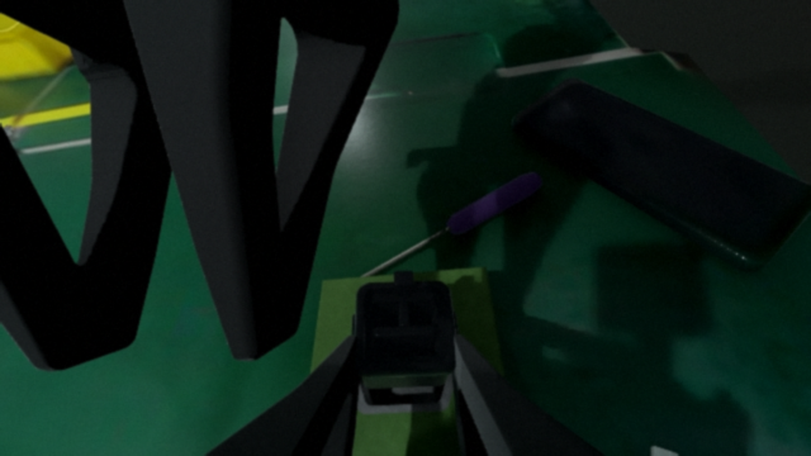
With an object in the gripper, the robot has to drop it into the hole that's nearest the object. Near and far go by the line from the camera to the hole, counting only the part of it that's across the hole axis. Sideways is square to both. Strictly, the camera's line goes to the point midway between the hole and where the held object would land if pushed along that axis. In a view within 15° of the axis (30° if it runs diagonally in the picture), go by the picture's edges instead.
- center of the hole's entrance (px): (402, 365)
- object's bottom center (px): (403, 348)
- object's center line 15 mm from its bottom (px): (404, 333)
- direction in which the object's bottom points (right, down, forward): [-0.03, 0.60, 0.80]
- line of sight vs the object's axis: 19 degrees
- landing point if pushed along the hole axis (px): (411, 366)
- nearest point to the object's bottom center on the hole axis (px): (393, 348)
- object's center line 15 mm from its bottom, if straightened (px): (396, 333)
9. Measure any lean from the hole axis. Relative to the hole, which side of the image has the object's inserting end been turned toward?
Left
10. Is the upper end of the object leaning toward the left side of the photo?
No
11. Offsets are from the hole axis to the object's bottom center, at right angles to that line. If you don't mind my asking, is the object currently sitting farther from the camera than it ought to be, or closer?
closer
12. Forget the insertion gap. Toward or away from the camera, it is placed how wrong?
Too much toward the camera
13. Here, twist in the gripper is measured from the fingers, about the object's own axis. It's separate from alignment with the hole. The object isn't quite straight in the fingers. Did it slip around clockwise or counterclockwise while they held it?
It slipped around counterclockwise, 2 degrees.
